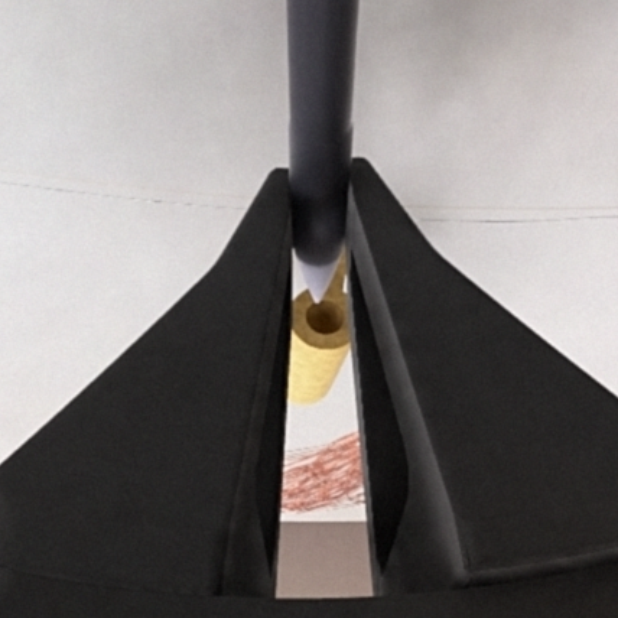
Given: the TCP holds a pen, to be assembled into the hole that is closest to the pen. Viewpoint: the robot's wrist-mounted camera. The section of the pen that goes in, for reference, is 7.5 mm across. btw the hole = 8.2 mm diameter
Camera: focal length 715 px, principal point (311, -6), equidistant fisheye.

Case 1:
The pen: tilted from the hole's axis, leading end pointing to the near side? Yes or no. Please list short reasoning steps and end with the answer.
If it were straight, the pen would be seen about 26° from end-on
It's seen about 24° from end-on
Its tail end leans 26 - 24 = 2° to the near side, so its leading end points to the far side
Answer: No
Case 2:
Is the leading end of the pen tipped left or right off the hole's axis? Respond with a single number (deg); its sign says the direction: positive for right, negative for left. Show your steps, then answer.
Leading end at (317, 301)
50 mm back along its center line: (322, 162)
If it were straight, that would be at (363, 158)
The difference has a component of 37.0 px left
At about 6.92 px/mm, that's 37.0 / 6.92 = 5.3 mm
Its tail end leans asin(5.3 / 50) = 6° that way, so its leading end points right
Answer: +6
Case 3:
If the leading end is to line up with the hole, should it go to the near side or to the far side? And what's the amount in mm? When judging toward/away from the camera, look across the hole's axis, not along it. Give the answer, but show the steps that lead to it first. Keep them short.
Leading end at (317, 301), hole at (325, 317)
Gap along the axis ≈ 8.9 mm
Pushed straight in, it lands at (311, 318)
Its miss has a component of 5.6 px to the near side
Scale that way ≈ 4.19 px/mm
Offset = 5.6 / 4.19 = 1.3 mm
Answer: Far side, 1.3 mm
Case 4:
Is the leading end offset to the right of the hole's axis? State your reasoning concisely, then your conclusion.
Leading end at (317, 301), hole at (325, 317)
Gap along the axis ≈ 8.9 mm
Pushed straight in, it lands at (311, 318)
Its miss has a component of 12.1 px left
Scale that way ≈ 4.74 px/mm
Offset = 12.1 / 4.74 = 2.6 mm
Answer: No
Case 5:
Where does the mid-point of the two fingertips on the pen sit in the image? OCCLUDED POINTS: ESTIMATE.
(318, 191)
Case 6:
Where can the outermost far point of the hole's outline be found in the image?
(330, 300)
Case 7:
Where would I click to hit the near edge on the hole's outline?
(319, 333)
